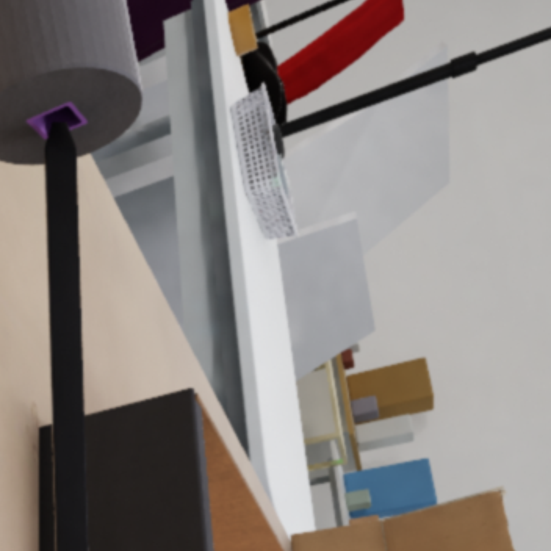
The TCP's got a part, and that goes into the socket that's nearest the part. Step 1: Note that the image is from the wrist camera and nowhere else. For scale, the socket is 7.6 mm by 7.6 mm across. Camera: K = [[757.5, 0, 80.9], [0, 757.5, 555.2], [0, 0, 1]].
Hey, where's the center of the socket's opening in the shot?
[57, 121]
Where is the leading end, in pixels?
[59, 125]
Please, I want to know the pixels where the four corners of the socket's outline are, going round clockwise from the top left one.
[31, 120], [67, 105], [82, 122], [47, 136]
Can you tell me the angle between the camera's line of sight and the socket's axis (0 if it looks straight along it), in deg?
63
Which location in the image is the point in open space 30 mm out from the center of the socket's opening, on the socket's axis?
[87, 276]
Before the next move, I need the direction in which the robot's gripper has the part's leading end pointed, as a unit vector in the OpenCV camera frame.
[-0.03, -1.00, 0.03]
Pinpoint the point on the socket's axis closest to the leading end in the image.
[58, 124]
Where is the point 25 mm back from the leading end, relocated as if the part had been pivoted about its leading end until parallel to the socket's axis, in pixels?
[83, 254]
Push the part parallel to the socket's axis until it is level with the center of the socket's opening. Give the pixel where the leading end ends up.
[58, 122]
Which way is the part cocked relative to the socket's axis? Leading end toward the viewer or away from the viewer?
Away
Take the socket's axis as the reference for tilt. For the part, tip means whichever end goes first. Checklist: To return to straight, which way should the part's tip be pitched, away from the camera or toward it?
The tip should be pitched 5° toward the camera.
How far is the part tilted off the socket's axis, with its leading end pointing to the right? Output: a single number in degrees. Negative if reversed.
9
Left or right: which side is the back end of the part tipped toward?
Left
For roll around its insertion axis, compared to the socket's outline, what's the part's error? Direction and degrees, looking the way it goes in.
Clockwise 25°
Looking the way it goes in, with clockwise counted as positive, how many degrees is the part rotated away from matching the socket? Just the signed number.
+25
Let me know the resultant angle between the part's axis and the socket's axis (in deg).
10
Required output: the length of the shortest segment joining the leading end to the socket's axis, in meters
0.000
